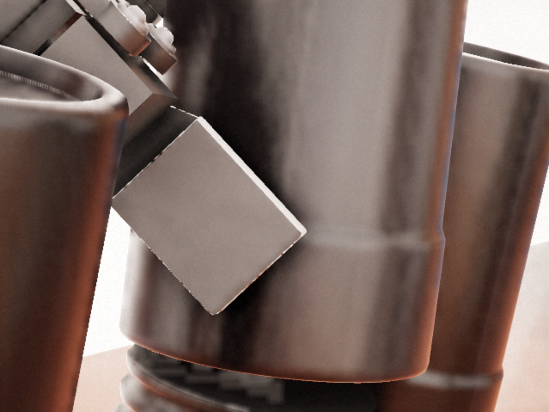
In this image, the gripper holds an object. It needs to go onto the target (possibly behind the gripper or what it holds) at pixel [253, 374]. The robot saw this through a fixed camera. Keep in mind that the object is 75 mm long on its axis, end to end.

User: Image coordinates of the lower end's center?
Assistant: x=273, y=348
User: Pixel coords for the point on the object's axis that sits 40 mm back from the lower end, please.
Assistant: x=309, y=61
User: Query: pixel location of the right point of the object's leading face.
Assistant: x=427, y=368
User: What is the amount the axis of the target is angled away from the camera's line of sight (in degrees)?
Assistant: 74°
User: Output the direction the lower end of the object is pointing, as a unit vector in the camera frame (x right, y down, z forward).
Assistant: [-0.12, 0.99, 0.09]
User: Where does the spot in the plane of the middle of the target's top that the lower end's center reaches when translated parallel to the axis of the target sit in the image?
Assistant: x=267, y=373
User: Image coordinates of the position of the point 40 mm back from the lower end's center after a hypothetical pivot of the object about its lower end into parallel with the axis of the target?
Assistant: x=337, y=67
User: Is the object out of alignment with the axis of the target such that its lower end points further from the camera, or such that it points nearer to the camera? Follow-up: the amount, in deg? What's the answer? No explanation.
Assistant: nearer, 5°
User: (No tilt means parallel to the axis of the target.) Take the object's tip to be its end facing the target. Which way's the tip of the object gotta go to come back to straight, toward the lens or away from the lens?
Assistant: Away
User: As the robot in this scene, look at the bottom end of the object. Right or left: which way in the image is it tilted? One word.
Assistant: right
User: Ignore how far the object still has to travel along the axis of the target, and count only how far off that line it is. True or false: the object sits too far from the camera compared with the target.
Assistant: True
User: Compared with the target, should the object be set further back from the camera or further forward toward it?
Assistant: Further forward
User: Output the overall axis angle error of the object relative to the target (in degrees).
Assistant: 7°
